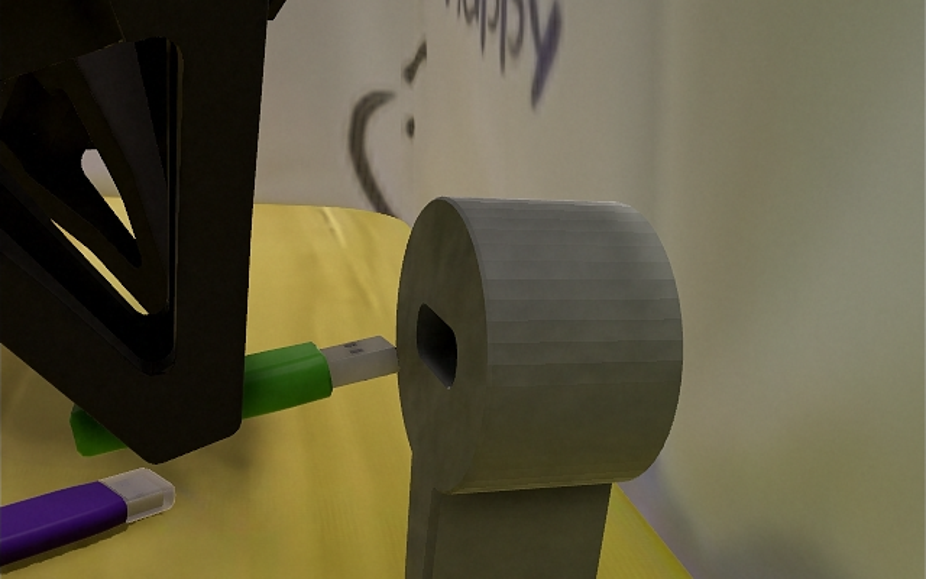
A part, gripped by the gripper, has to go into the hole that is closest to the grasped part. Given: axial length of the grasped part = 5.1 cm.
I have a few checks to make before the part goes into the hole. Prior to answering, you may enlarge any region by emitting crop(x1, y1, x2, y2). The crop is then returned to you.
crop(0, 49, 530, 579)
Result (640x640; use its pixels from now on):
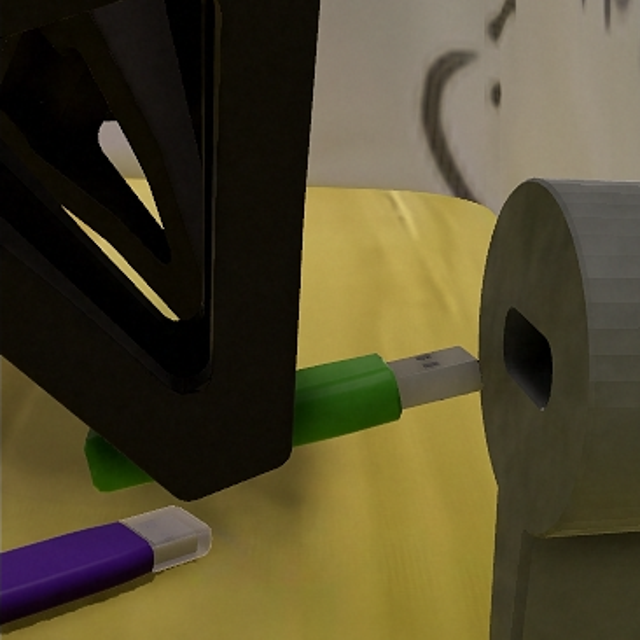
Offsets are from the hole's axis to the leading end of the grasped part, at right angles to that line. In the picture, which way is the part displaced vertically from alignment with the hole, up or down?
Down
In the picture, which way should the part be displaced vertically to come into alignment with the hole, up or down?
Up
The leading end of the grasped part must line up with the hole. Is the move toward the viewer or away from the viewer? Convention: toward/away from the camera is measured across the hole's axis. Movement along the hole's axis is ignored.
toward
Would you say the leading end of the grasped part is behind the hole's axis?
yes
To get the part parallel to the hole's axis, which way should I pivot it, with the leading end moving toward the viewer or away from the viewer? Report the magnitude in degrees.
away, 6°
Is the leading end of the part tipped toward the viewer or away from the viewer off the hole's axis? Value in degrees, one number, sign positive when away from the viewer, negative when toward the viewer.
-6
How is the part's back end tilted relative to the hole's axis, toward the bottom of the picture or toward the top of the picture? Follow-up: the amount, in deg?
down, 12°
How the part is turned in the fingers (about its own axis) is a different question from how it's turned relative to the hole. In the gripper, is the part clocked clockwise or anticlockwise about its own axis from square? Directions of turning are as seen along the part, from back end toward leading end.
anticlockwise
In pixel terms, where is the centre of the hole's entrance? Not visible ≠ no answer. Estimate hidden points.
(526, 356)
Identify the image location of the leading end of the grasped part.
(472, 366)
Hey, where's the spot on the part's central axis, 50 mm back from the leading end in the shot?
(97, 456)
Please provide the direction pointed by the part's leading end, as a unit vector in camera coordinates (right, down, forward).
[0.95, -0.21, 0.25]
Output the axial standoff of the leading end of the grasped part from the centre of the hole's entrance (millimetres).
5 mm
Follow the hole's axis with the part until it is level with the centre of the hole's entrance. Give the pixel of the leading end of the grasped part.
(507, 366)
